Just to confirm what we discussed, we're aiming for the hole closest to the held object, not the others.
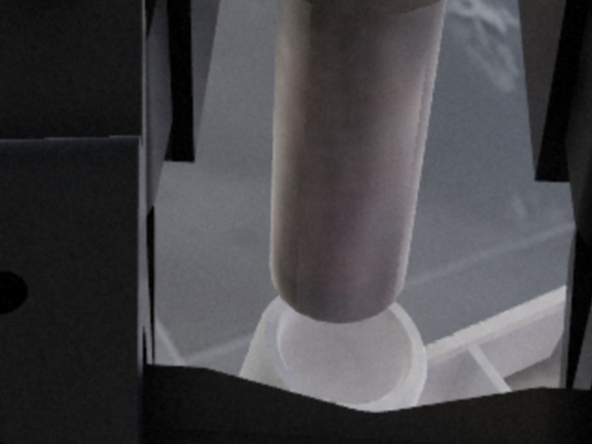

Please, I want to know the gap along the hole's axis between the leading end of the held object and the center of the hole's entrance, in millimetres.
12.9
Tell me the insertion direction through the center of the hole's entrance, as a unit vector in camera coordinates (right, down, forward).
[-0.21, 0.67, 0.71]
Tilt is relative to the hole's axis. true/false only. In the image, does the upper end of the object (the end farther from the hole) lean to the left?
true
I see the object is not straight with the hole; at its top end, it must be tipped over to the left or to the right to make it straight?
It must be tipped to the right.
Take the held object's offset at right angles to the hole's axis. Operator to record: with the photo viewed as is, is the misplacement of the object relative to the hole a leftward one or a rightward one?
Leftward
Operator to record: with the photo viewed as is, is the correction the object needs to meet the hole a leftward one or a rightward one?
Rightward
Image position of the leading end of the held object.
(336, 279)
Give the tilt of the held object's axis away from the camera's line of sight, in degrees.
35
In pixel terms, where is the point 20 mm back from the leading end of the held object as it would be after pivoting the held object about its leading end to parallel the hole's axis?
(383, 158)
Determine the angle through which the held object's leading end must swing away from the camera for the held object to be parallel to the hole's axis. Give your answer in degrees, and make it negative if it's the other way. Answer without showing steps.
-6
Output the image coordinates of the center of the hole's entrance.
(345, 344)
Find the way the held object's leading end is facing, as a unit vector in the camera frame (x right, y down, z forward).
[-0.05, 0.65, 0.76]
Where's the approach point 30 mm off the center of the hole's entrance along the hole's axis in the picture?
(415, 174)
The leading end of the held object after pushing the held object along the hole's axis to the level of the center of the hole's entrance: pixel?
(310, 347)
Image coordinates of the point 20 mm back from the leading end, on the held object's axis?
(350, 162)
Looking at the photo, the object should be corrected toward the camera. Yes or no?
No
